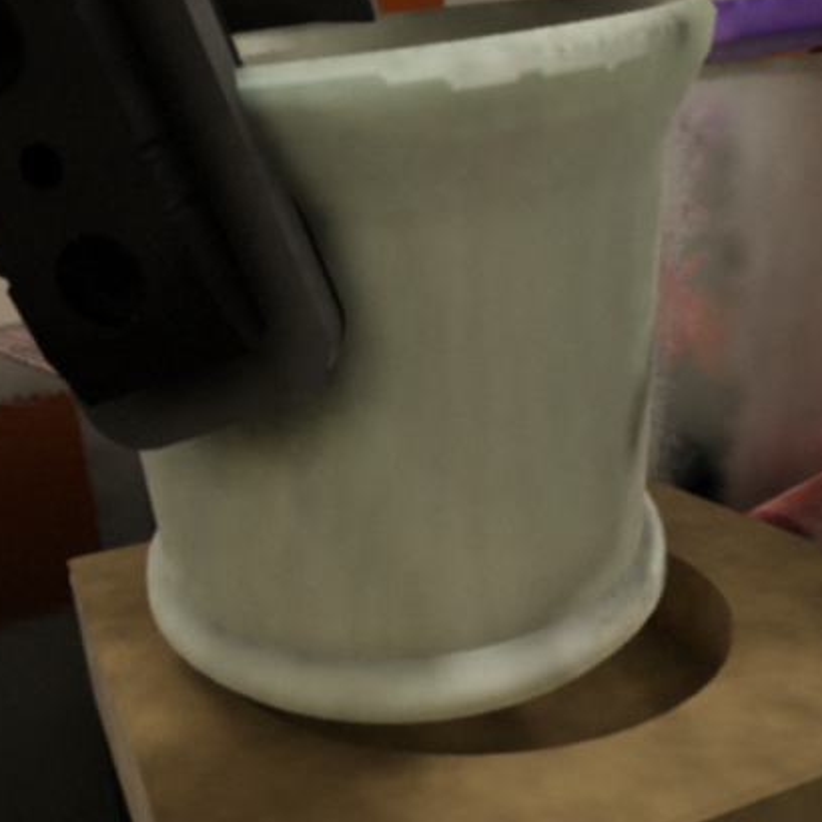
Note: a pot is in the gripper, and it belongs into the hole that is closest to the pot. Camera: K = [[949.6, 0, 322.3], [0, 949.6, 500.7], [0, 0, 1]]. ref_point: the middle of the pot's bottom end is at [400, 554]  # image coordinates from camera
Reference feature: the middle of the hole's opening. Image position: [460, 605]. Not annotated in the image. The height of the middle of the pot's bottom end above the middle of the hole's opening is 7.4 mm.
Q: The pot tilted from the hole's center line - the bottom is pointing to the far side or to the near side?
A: far side

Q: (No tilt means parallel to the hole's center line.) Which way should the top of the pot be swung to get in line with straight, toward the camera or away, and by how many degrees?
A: Away from the camera, 10.0°

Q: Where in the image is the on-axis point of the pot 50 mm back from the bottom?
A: [365, 149]

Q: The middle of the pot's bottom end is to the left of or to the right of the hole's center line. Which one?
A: left

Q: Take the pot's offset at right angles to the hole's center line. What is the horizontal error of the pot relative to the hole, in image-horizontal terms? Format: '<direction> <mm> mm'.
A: left 7 mm

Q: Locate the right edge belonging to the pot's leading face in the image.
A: [658, 539]

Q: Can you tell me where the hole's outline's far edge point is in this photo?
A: [449, 515]

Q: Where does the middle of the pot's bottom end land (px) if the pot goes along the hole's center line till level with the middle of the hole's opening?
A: [404, 606]

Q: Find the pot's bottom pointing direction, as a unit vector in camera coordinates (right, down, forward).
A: [0.11, 0.86, 0.49]

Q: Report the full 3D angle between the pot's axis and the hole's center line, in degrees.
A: 10.0 deg
